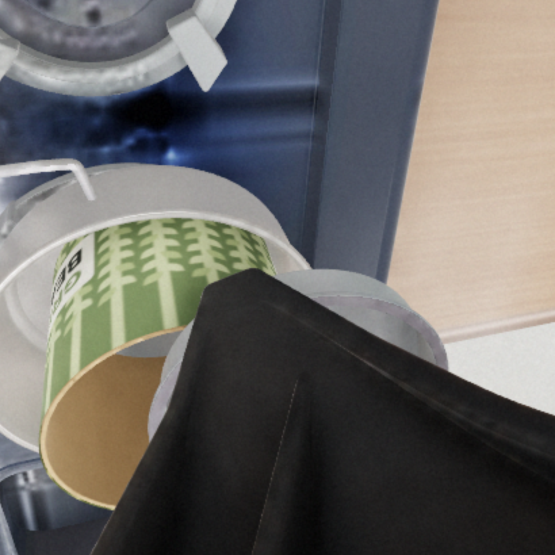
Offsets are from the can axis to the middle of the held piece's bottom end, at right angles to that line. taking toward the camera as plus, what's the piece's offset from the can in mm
+12 mm

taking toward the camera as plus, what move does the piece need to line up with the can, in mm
-12 mm

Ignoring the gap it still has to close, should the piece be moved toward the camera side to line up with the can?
No

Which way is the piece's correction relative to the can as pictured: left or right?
Left

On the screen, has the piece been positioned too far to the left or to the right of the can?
It has been positioned too far to the right.

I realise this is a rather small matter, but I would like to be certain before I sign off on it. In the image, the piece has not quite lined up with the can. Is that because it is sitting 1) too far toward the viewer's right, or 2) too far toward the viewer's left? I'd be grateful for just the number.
1

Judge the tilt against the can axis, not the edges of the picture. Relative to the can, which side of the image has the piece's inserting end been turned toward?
Right
